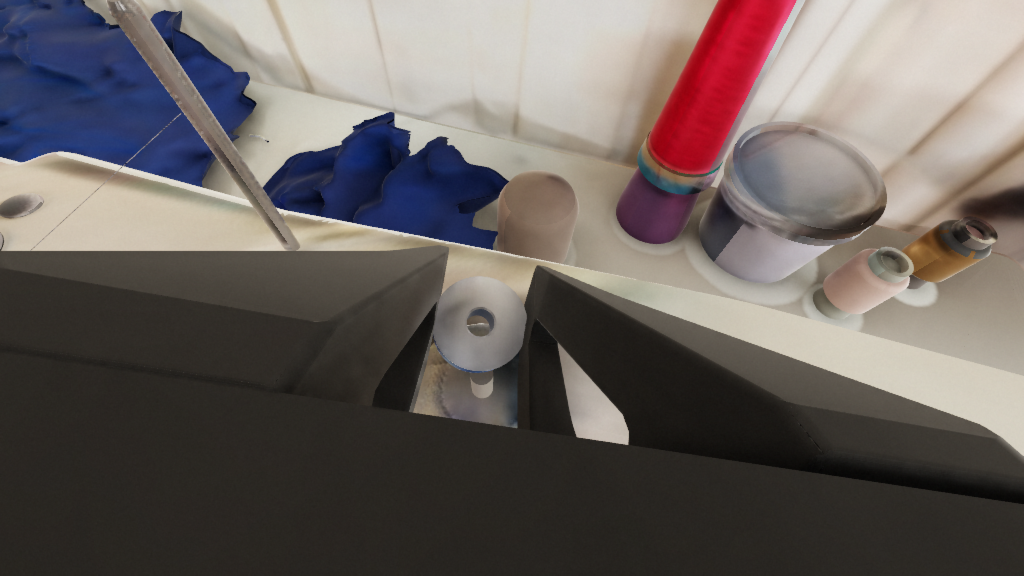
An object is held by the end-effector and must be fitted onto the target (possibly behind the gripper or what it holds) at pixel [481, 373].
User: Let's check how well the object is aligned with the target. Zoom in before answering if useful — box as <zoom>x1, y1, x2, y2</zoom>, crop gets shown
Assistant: <zoom>400, 240, 580, 420</zoom>
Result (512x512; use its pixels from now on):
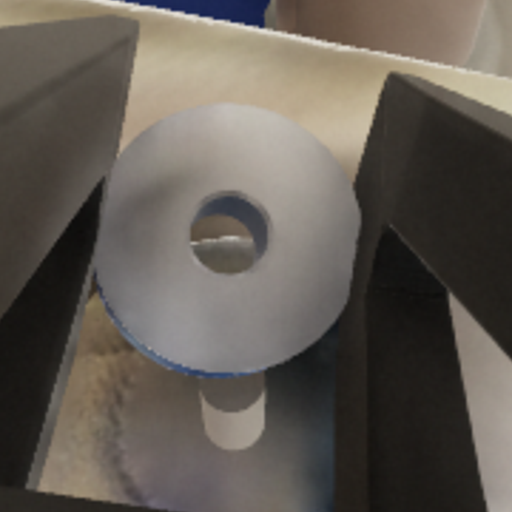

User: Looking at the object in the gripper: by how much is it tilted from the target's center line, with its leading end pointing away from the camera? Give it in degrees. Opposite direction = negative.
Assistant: +16

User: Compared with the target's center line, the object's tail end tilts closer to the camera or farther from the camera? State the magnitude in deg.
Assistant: closer, 16 degrees

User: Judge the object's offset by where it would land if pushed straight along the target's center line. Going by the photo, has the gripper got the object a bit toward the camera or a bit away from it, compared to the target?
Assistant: A bit away from the camera, 9.4 mm.

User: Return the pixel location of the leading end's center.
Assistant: (218, 250)

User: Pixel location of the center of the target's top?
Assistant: (231, 380)

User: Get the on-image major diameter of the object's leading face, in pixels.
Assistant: 251 px

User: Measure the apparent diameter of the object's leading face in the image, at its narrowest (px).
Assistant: 247 px

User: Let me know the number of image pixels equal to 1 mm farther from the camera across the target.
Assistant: 11.5

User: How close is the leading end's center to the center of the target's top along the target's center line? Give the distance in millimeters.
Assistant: 5.7 mm

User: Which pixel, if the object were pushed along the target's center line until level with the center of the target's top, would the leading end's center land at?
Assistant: (220, 276)

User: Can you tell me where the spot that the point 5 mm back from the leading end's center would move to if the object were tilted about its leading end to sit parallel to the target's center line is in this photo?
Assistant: (217, 225)
